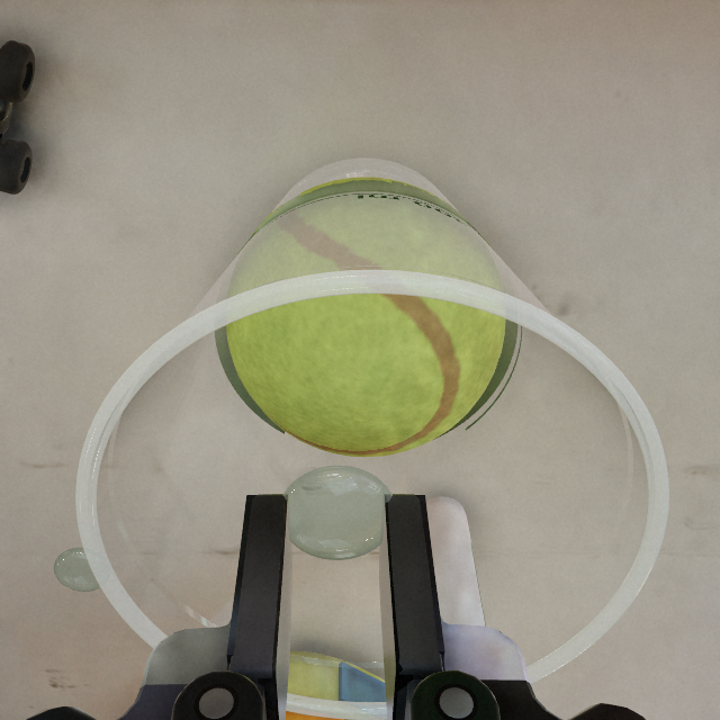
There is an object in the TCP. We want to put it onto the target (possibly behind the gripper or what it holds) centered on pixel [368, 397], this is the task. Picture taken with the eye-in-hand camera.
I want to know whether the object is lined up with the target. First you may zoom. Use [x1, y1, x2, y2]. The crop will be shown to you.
[170, 250, 480, 560]
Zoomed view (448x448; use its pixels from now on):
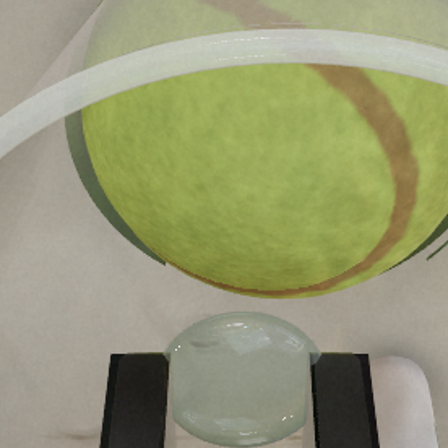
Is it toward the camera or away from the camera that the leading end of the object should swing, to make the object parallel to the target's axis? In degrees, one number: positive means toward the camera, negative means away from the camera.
-2
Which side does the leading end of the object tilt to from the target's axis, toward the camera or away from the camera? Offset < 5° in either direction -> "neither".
neither
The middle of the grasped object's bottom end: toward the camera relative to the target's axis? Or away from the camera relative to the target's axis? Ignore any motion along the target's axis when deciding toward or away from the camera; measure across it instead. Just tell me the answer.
Away
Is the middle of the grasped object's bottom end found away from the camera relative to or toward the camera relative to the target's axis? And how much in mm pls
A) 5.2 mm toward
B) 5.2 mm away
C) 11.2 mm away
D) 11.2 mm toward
B
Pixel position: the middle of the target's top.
(286, 212)
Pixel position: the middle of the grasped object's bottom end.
(242, 363)
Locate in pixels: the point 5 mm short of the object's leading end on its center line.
(242, 392)
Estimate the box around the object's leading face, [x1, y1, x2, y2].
[161, 302, 321, 420]
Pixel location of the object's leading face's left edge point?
(161, 365)
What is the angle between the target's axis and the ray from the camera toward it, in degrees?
35
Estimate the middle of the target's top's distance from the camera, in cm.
17.1 cm
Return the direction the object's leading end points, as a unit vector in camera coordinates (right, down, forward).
[-0.02, -0.56, 0.83]
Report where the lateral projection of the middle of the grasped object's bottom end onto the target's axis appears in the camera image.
(290, 331)
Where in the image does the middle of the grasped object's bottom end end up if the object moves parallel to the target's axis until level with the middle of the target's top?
(243, 242)
